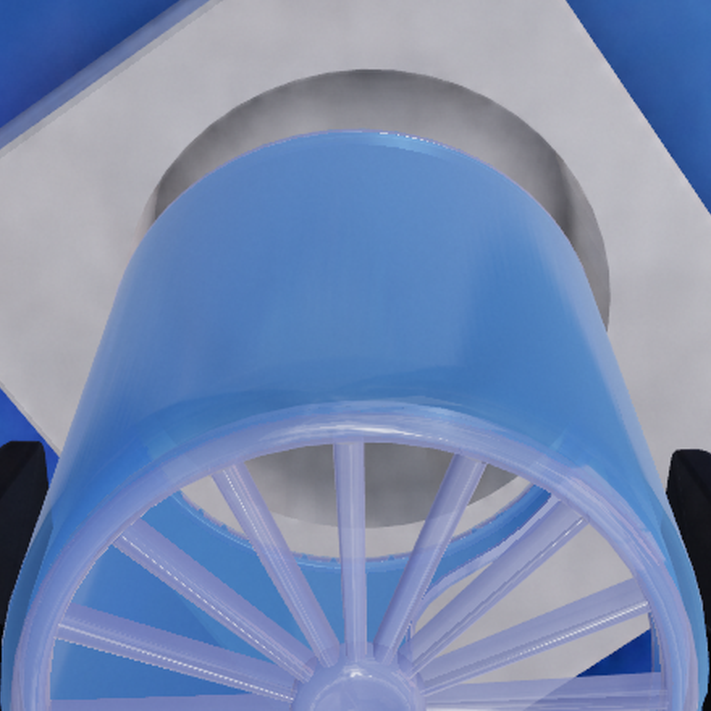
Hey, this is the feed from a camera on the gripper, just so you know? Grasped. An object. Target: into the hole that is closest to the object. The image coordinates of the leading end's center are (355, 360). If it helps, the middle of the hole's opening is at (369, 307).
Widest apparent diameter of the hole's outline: 488 px
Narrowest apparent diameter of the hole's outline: 456 px
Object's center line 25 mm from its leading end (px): (356, 487)
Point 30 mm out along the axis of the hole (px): (377, 417)
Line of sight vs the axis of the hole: 21.9 deg
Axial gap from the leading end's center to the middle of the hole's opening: 15.4 mm
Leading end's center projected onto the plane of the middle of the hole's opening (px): (353, 309)
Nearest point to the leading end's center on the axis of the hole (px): (373, 358)
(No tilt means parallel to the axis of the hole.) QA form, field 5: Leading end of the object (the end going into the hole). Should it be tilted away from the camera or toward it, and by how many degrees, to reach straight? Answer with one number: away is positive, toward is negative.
4.6°
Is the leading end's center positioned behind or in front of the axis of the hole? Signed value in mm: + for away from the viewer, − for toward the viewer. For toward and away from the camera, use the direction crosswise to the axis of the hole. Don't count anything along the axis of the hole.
0.0
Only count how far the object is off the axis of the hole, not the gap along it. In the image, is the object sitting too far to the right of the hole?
No
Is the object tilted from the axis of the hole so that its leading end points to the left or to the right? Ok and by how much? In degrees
1.2 deg right
